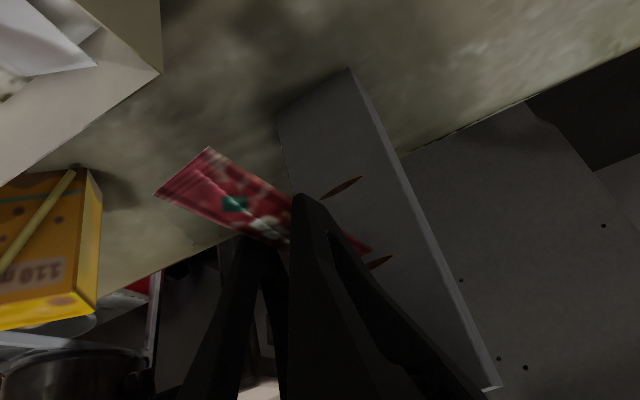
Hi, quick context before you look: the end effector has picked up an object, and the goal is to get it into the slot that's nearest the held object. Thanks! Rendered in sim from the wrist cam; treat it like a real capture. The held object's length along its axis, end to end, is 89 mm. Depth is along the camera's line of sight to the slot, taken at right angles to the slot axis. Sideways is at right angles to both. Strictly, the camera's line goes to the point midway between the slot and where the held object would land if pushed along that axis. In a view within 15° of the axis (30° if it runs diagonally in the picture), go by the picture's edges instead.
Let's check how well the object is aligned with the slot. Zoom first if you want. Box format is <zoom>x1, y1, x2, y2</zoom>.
<zoom>180, 90, 460, 370</zoom>
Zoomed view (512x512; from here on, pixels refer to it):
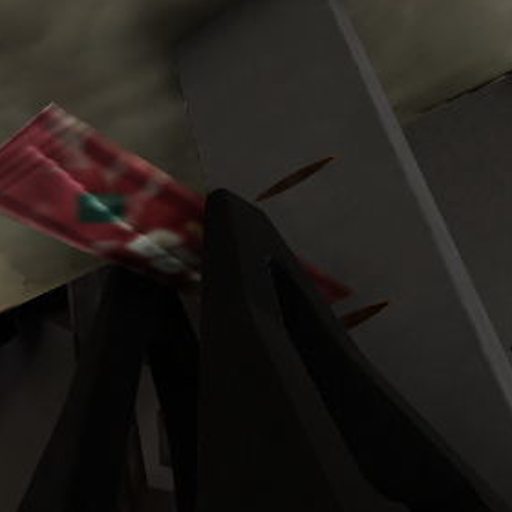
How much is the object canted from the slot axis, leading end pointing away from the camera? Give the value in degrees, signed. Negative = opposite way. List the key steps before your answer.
If it were straight, the object would be seen about 30° from end-on
It's seen about 36° from end-on
Its back end leans 36 - 30 = 6° further from the camera, so its leading end points nearer to the camera
Answer: -6
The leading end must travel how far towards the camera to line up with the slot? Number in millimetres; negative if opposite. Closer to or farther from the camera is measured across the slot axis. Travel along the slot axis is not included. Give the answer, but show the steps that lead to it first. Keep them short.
Leading end at (313, 313), slot at (341, 325)
Gap along the axis ≈ 10.1 mm
Pushed straight in, it lands at (331, 323)
Its miss has a component of 9.5 px further from the camera
Scale that way ≈ 3.67 px/mm
Offset = 9.5 / 3.67 = 2.6 mm
Answer: 2.6
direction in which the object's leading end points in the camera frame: [0.58, 0.38, 0.72]
